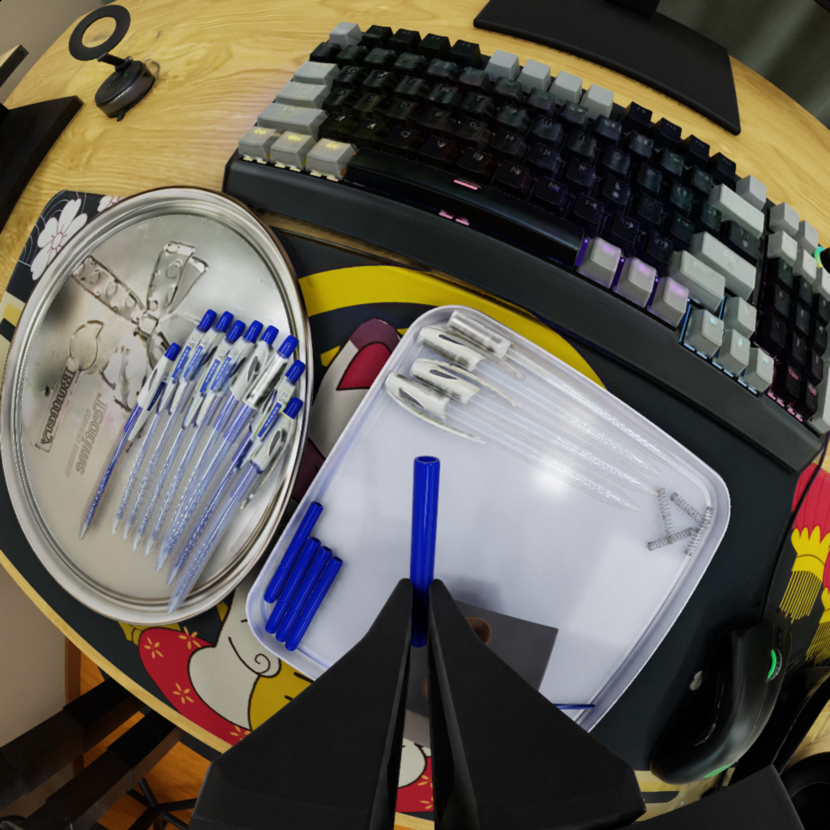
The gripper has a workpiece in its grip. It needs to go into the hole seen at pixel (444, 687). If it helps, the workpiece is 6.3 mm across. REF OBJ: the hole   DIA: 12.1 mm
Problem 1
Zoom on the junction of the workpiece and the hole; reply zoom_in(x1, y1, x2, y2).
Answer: zoom_in(330, 560, 530, 760)
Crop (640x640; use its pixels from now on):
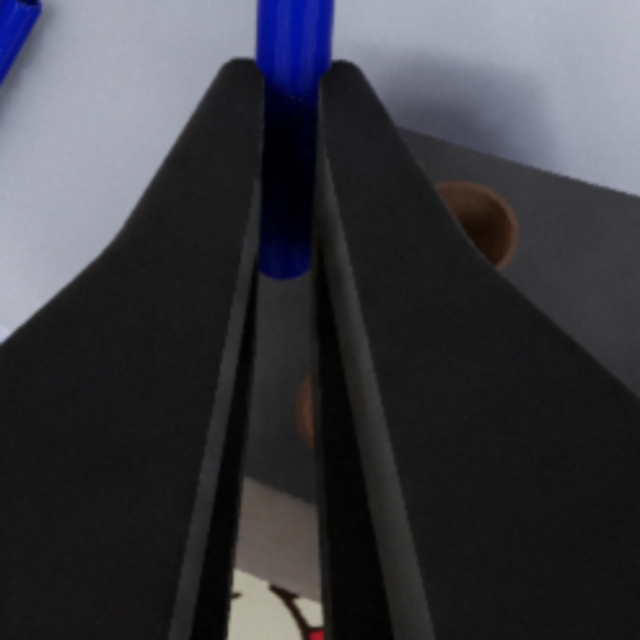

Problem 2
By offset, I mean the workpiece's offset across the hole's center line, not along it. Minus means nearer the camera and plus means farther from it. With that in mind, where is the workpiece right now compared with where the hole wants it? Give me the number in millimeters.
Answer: +8 mm

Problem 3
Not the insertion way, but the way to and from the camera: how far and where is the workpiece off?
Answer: 8 mm too far from the camera

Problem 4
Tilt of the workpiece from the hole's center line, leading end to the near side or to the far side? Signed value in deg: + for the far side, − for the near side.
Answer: -17

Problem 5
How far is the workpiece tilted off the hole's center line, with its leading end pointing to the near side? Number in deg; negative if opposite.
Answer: 17

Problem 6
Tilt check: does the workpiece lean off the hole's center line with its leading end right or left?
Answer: Left

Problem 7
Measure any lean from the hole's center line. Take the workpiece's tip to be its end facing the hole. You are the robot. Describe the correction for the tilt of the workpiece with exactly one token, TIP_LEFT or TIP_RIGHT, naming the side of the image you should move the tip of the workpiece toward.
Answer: TIP_RIGHT
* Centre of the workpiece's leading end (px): (282, 264)
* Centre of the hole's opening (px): (366, 407)
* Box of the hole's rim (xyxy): [303, 355, 428, 462]
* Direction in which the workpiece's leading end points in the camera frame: [-0.03, 0.98, 0.19]
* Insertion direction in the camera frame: [0.09, 0.87, 0.48]
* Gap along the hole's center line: 19 mm
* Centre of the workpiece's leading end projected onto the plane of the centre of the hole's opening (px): (297, 350)
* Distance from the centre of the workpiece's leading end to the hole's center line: 10 mm
